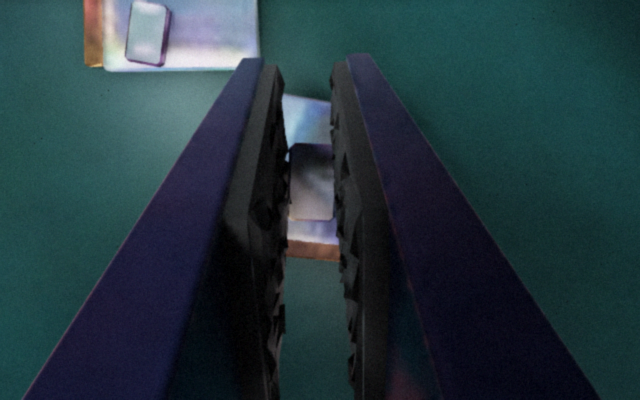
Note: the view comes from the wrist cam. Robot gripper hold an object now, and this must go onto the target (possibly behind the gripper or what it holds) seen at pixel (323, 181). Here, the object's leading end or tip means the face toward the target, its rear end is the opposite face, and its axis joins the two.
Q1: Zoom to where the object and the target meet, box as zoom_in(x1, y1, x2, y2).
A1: zoom_in(160, 0, 520, 360)
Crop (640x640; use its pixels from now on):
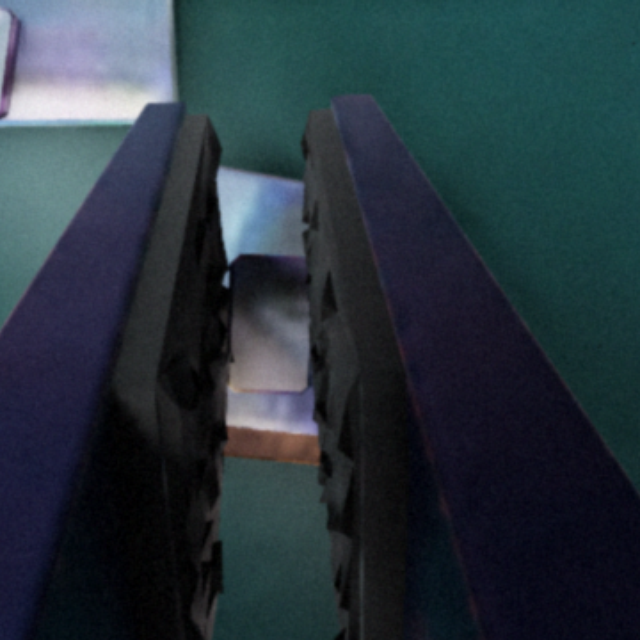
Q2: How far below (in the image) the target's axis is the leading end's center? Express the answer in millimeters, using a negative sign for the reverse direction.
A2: -3.0
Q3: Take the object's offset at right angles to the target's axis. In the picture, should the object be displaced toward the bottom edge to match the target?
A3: Yes
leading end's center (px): (271,322)
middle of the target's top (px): (290,322)
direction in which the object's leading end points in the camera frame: [-0.01, -0.14, 0.99]
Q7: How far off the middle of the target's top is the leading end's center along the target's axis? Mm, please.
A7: Unclear when looking along the axis: about 22 to 36 mm. A side view would help.
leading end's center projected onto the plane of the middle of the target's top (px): (273,300)
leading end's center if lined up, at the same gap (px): (293,352)
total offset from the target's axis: 3.7 mm
